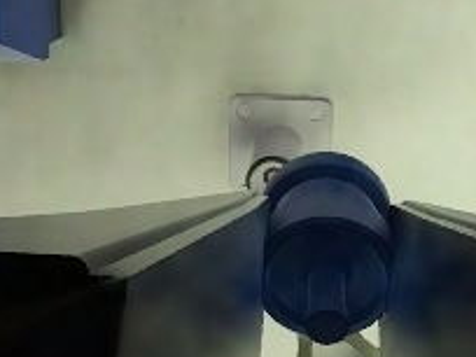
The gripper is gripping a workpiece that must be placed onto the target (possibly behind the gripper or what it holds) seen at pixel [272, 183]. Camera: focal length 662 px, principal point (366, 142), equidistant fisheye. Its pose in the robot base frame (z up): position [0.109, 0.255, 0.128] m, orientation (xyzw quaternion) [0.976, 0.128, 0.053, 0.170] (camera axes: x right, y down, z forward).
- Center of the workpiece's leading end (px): (325, 210)
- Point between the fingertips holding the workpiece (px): (319, 232)
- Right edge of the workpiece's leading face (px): (389, 215)
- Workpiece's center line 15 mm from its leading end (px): (326, 281)
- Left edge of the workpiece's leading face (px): (260, 204)
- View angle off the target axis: 24 degrees
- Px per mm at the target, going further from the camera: 6.0
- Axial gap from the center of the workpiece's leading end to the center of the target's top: 24 mm
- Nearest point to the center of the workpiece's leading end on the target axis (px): (258, 265)
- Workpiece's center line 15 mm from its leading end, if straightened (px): (326, 281)
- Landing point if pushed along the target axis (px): (325, 137)

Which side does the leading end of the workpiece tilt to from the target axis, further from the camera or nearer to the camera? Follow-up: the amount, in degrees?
0 degrees

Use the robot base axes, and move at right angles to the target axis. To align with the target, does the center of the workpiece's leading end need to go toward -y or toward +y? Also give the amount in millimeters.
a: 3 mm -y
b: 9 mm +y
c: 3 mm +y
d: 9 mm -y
d

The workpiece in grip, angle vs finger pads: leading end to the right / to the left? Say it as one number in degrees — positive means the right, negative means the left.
0

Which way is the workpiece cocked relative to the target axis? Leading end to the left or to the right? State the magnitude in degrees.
0 degrees

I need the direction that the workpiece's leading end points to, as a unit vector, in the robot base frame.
[-0.01, 0.00, -1.00]

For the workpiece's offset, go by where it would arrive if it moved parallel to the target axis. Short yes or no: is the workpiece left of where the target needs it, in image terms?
No

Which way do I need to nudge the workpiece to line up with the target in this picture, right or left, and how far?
Left, 7 mm

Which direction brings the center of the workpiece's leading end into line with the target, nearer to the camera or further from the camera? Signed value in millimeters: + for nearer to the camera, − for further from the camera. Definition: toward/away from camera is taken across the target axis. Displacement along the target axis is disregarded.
-8

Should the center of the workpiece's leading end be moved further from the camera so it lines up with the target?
Yes
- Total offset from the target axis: 11 mm
